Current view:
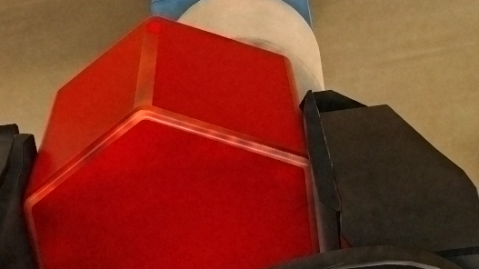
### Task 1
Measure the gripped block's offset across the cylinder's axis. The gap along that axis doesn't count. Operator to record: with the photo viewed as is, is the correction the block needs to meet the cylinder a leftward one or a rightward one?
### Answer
Rightward
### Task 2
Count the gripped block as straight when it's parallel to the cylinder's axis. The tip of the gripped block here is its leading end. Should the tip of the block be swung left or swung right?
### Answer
It should be swung right.
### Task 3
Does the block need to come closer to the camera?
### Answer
Yes.
